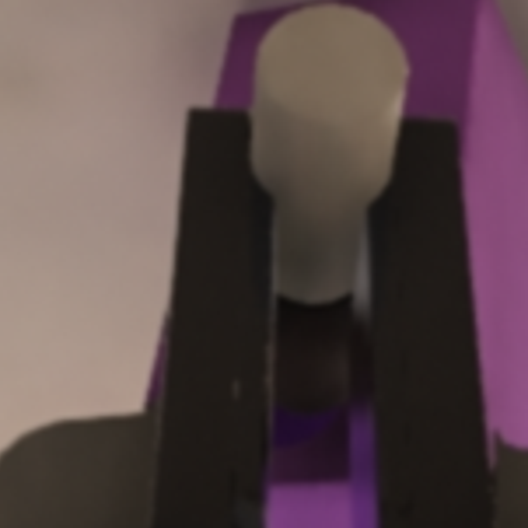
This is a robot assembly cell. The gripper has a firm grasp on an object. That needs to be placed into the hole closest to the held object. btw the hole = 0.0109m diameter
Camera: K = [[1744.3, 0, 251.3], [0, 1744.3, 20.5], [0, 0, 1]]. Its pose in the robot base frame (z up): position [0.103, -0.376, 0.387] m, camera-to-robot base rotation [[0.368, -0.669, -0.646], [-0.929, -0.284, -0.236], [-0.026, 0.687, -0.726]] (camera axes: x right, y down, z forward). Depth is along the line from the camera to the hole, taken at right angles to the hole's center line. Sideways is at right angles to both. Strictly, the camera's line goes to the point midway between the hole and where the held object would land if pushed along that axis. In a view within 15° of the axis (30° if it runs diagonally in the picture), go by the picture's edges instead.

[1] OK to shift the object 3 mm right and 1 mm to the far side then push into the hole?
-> No. That move goes the wrong way. Tilt the object's back end 14 degrees left and 19 degrees to the far side, pivoting on its leading end. Shift the object 3 mm left and 1 mm to the far side. Then guide it straight in.
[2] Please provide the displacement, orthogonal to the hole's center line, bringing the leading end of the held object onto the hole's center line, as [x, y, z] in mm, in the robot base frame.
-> [-2.1, 2.3, 0.1]
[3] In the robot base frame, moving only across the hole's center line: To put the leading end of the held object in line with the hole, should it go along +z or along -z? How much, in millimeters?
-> 0 mm
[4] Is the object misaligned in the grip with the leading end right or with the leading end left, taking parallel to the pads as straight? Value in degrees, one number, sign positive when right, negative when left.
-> 2
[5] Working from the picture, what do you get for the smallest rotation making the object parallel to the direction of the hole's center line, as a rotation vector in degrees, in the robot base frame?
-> [-7, 7, 21]
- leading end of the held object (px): [308, 365]
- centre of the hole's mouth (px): [288, 393]
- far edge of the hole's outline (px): [262, 353]
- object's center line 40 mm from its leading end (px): [314, 100]
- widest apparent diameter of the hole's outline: 125 px
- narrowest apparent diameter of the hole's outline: 96 px
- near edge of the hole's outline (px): [314, 436]
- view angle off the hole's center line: 40 degrees
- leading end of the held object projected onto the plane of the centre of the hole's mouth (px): [321, 386]
